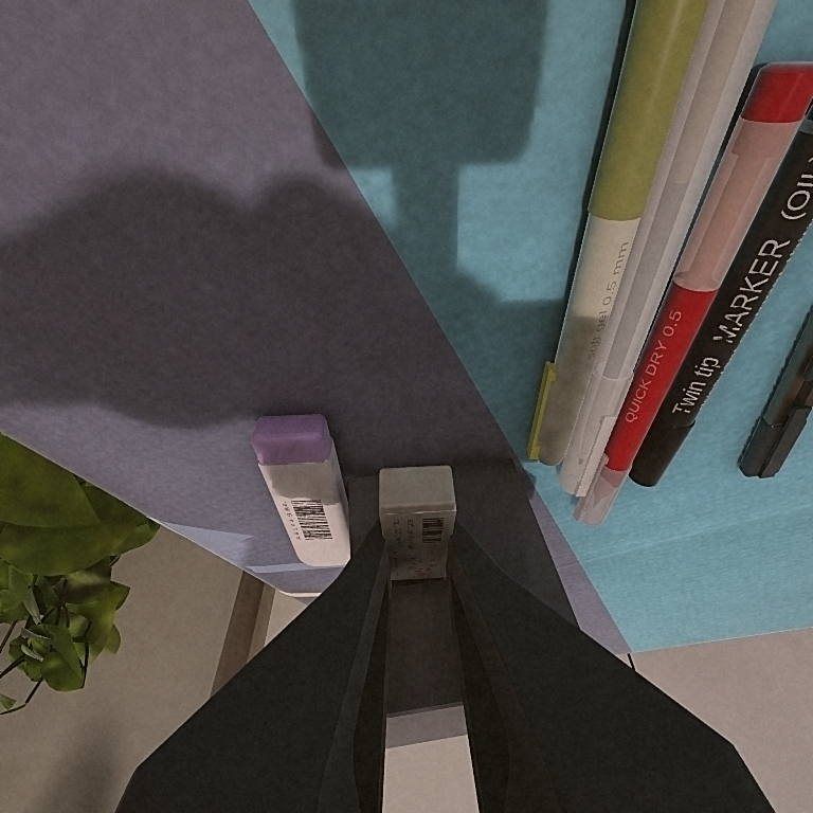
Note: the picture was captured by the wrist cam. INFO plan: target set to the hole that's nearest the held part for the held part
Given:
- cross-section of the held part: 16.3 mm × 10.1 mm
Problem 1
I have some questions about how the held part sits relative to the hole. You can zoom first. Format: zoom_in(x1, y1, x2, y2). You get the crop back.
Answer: zoom_in(330, 390, 560, 620)
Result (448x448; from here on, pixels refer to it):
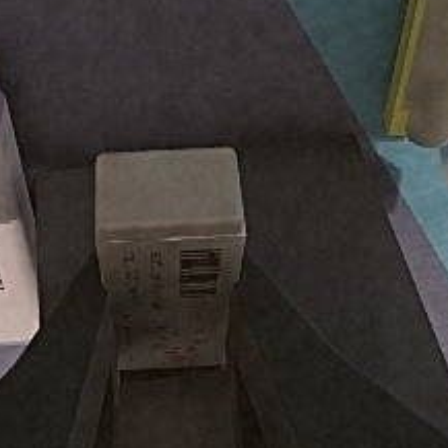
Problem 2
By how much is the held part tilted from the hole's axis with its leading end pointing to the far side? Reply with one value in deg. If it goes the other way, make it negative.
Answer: +8
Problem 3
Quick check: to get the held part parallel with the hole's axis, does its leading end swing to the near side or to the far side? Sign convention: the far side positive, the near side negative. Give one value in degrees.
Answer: -8
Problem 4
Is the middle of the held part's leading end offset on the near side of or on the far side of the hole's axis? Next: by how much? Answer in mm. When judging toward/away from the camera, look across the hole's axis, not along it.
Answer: Near side, 2.1 mm
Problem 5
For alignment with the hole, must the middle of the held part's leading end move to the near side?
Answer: No
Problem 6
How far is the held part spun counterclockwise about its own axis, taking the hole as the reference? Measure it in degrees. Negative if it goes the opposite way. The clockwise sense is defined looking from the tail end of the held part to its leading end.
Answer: -5
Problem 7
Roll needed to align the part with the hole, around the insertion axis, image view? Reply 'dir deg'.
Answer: ccw 5
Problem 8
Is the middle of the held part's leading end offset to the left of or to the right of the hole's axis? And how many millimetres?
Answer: Left, 0.7 mm
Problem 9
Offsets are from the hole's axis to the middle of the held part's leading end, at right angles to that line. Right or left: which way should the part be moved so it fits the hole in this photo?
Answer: right
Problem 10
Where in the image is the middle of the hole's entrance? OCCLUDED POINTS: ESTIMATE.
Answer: [172, 335]
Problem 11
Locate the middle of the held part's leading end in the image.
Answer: [168, 338]
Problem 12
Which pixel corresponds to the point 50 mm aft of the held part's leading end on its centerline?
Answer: [168, 189]
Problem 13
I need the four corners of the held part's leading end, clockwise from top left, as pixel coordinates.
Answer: [118, 311], [215, 305], [221, 366], [119, 372]
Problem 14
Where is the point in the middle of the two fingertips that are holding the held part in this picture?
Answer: [168, 284]
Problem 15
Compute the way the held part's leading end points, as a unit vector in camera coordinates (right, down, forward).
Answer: [0.02, 0.62, 0.79]
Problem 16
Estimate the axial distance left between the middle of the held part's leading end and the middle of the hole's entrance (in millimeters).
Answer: 3.5 mm
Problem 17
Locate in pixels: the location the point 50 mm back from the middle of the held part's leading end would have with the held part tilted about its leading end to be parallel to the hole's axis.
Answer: [161, 139]
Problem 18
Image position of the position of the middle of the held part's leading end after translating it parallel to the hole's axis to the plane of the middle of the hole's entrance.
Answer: [168, 348]
